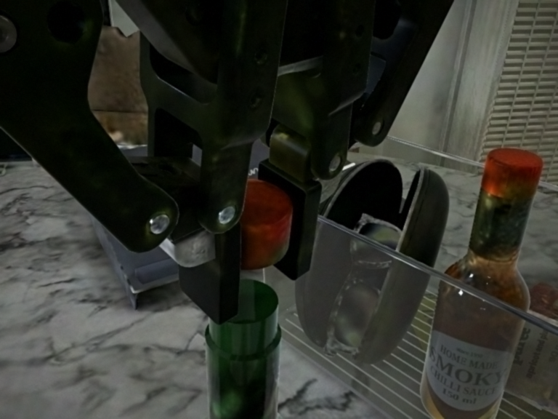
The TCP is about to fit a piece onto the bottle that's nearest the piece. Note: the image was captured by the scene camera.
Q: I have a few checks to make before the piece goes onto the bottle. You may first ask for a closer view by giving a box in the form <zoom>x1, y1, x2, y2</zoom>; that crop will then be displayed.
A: <zoom>140, 170, 340, 370</zoom>
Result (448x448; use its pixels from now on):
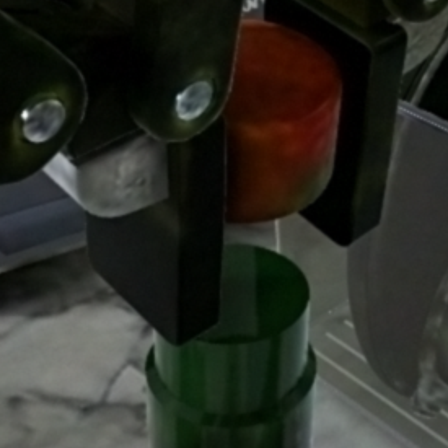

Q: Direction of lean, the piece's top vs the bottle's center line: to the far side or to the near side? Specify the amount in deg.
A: 8° to the near side

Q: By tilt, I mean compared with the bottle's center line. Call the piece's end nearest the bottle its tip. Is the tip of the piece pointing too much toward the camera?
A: No

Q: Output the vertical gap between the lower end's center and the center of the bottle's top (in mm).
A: 20.3

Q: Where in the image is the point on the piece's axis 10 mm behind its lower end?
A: x=241, y=102

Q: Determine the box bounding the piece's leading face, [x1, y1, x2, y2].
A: [145, 102, 333, 225]

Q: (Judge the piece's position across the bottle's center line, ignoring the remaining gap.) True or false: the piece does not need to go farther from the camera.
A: True

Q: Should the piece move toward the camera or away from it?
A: toward

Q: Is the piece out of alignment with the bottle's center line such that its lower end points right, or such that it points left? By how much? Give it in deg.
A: 2° left

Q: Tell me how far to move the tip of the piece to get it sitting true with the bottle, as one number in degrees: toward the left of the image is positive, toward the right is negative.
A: -2°

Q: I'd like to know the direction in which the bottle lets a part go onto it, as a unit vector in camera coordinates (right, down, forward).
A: [-0.03, 0.88, 0.48]

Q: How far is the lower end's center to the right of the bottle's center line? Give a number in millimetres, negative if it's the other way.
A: 1.3

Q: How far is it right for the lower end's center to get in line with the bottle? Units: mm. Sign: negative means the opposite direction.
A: -1.3

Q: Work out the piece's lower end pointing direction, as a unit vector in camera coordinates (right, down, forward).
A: [-0.07, 0.80, 0.60]

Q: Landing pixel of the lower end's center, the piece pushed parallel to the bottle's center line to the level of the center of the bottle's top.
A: x=240, y=277

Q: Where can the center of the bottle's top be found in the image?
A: x=231, y=290

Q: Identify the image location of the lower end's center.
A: x=239, y=159

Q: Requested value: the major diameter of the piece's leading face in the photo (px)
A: 188

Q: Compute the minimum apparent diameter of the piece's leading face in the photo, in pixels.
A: 123

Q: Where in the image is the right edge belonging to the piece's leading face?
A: x=333, y=161
